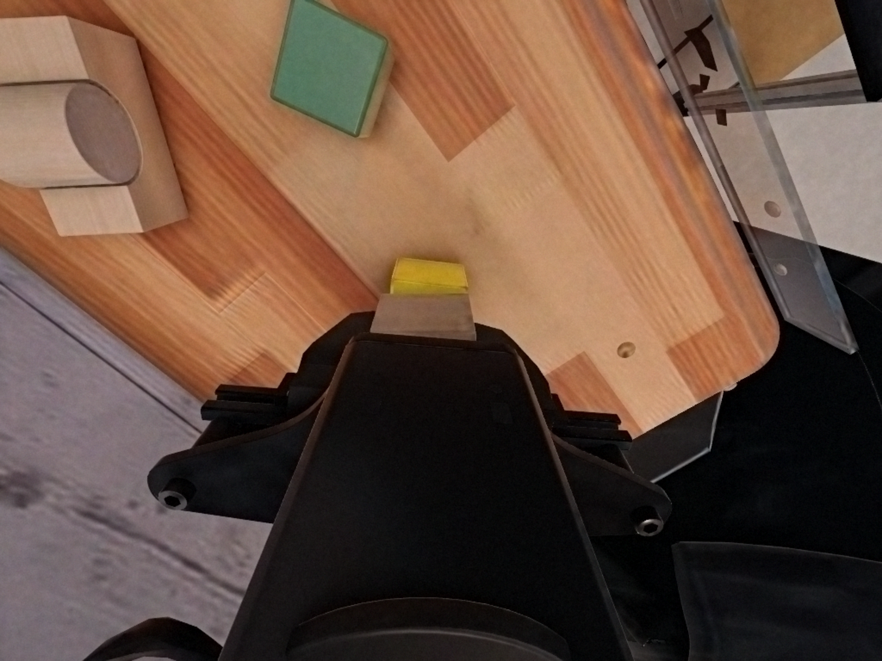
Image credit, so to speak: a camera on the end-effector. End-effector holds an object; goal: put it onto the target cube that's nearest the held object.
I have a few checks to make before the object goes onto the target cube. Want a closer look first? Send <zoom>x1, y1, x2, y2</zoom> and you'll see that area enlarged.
<zoom>340, 230, 490, 380</zoom>
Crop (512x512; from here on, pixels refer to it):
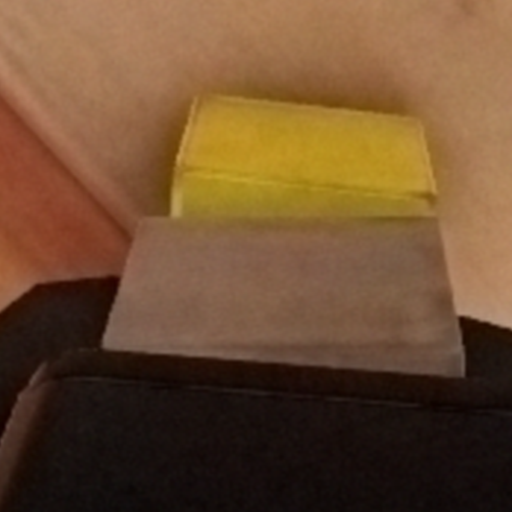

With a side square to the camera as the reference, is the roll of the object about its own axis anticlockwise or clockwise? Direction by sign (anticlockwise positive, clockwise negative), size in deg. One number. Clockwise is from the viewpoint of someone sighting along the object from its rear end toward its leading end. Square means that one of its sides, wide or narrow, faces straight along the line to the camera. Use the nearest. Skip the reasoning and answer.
+3

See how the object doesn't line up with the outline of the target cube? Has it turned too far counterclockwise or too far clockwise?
counterclockwise

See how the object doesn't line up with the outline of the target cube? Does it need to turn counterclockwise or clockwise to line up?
clockwise
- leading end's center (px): [292, 342]
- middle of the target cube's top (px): [293, 300]
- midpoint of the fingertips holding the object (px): [290, 395]
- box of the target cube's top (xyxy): [155, 165, 441, 423]
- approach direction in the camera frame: [-0.02, -0.43, 0.90]
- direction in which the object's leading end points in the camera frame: [-0.01, -0.46, 0.89]
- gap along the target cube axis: 11.7 mm
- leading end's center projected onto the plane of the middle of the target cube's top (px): [293, 297]
